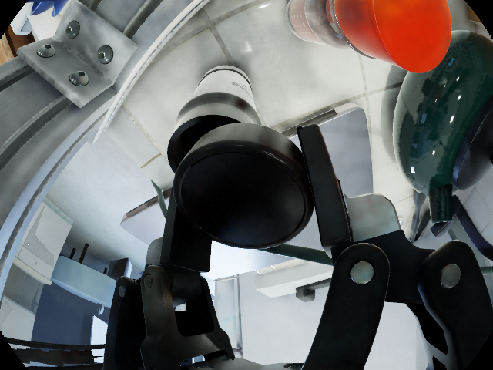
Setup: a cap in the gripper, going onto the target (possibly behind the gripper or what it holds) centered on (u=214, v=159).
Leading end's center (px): (246, 182)
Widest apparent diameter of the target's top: 96 px
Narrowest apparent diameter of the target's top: 78 px
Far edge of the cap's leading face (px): (241, 222)
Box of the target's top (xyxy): [167, 114, 262, 193]
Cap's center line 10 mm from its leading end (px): (241, 201)
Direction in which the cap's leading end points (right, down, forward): [0.15, -0.62, 0.77]
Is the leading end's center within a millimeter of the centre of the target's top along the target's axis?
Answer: No
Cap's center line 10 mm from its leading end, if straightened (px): (247, 203)
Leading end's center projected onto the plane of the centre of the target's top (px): (245, 159)
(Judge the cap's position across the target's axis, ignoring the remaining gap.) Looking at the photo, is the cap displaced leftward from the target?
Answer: No
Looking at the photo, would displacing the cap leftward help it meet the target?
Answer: Yes
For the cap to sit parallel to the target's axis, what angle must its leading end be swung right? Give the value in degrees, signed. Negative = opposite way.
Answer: -11
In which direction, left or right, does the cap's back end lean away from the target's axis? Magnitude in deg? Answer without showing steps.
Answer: Left, 11°
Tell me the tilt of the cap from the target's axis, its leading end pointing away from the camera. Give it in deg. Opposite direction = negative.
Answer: 4
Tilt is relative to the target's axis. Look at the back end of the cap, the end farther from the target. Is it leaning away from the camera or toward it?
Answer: Toward it
